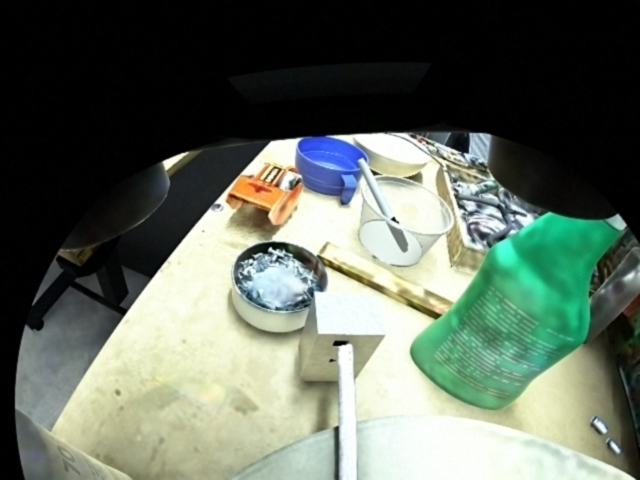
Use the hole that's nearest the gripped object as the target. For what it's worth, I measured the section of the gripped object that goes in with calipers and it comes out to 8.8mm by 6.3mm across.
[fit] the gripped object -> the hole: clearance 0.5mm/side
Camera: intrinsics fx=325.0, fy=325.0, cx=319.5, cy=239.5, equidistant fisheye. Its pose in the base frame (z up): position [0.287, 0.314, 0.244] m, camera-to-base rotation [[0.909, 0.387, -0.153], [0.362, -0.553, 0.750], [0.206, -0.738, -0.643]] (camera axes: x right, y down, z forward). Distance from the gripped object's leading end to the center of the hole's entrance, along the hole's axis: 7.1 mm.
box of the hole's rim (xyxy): [332, 340, 349, 346]
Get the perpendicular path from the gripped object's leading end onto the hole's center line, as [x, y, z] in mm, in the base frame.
[-0.4, -0.2, -7.8]
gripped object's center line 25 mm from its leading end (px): (346, 382)
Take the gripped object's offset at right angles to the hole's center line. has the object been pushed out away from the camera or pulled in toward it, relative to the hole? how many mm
pulled in toward the camera, 7.2 mm
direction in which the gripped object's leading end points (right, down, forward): [0.02, -0.67, 0.74]
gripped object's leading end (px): (345, 346)
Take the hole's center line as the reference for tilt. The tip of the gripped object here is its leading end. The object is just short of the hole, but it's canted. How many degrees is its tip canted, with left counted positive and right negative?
-5.7°
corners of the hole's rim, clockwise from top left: (334, 340), (349, 340), (346, 346), (332, 345)
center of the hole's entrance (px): (340, 343)
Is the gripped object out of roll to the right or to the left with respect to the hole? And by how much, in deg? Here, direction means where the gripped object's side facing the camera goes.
Hard to tell from this view: somewhere between 64.0° left and 30.0° left. I'd look again from closer, or from another side.
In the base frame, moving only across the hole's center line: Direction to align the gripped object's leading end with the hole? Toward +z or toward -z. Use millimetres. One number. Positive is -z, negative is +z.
7.8
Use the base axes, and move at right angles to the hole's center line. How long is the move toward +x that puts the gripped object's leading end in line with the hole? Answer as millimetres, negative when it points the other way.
-0.4
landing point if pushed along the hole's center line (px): (344, 337)
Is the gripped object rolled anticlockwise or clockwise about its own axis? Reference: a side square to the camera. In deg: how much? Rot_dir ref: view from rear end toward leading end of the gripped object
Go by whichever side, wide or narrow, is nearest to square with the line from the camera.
Unclear from this view: probably between 0.0° and 34.0° anticlockwise. I'd look again from closer, or from another side.
